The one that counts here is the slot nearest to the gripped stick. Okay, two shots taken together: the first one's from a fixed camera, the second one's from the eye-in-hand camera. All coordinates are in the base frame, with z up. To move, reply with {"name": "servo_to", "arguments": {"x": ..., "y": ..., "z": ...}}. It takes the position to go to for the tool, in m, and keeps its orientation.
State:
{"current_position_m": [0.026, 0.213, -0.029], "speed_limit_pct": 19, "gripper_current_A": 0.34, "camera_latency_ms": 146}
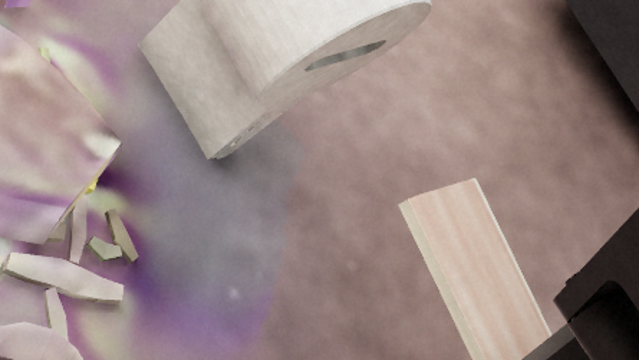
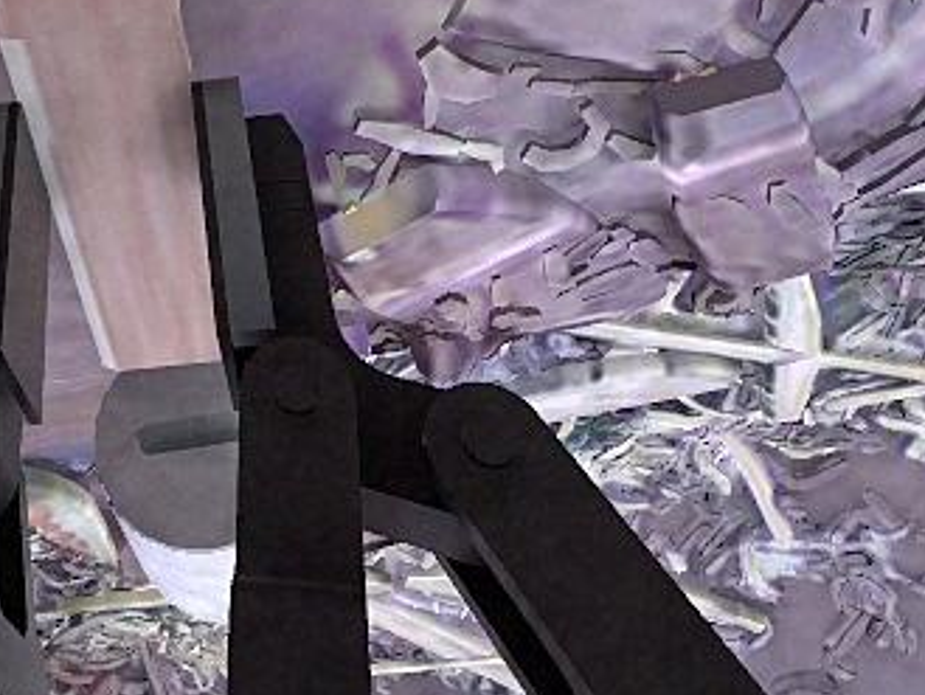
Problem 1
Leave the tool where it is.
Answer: {"name": "servo_to", "arguments": {"x": 0.026, "y": 0.213, "z": -0.029}}
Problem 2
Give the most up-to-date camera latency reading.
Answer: 146 ms
